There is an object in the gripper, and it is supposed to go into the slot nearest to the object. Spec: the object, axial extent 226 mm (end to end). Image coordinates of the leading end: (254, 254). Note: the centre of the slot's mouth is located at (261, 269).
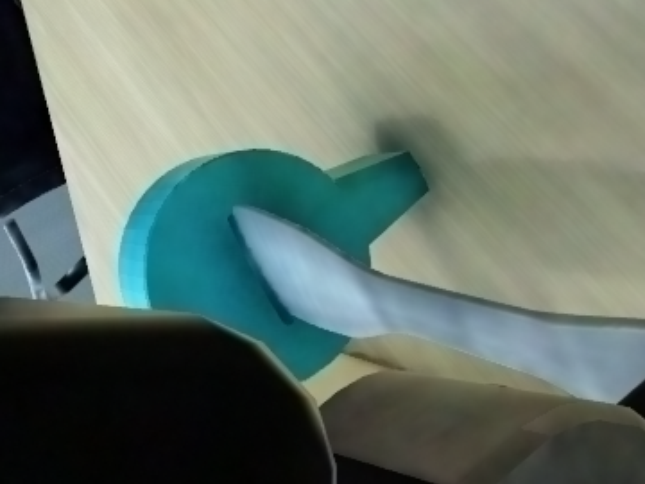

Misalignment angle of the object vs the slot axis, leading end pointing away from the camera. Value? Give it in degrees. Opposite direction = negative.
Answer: 0
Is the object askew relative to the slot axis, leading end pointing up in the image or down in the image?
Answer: up
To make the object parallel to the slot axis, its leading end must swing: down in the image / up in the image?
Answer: down
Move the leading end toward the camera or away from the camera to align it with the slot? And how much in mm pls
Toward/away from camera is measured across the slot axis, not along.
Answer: away, 2.6 mm
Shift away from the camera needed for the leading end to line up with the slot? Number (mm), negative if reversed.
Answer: +2.6
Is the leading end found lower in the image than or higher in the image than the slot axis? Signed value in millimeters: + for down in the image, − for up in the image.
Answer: -2.5
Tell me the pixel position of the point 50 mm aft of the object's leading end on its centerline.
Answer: (363, 287)
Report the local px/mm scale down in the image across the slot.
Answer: 5.5
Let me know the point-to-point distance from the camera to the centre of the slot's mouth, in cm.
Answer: 22.6 cm
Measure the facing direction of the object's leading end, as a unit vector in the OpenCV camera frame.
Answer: [-0.27, 0.04, 0.96]
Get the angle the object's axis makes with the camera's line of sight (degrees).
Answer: 19°
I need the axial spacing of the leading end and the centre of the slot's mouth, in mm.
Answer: 2.9 mm
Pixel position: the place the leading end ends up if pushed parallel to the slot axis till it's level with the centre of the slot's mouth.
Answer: (249, 254)
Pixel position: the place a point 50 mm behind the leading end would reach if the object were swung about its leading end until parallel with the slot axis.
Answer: (367, 267)
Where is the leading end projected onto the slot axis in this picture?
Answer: (266, 270)
